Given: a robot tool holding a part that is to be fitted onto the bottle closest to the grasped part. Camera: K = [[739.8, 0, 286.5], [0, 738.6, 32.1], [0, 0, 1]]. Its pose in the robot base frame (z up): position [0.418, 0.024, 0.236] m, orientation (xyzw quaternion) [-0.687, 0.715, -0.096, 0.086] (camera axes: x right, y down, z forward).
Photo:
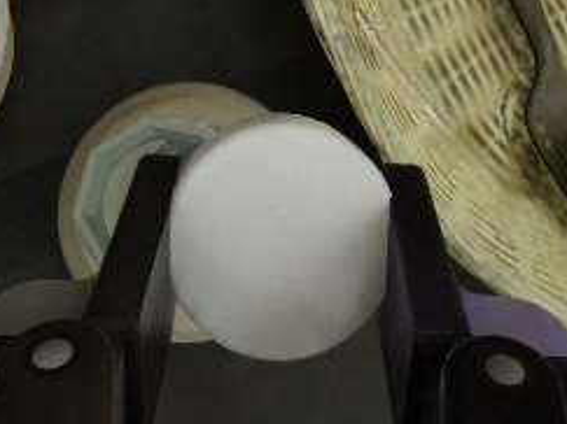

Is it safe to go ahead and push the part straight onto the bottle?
No. Swing the part's tail end 4° left and 13° up in the image, pivoting on its leading end. Move the part 20.4 mm left and 3.4 mm up in the image. Then guide it straight on.
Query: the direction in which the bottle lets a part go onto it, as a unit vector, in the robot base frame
[0.00, 0.00, -1.00]
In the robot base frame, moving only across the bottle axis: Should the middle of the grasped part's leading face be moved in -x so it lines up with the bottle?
no
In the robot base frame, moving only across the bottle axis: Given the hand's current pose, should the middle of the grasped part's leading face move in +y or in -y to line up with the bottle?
+y
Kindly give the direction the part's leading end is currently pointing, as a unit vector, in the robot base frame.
[0.22, 0.05, -0.97]
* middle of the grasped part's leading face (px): [277, 220]
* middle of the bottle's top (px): [157, 199]
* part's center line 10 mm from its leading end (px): [281, 234]
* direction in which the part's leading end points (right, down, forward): [-0.07, 0.04, 1.00]
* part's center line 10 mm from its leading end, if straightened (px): [277, 219]
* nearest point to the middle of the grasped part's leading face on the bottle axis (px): [150, 198]
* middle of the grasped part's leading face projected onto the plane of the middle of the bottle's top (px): [277, 220]
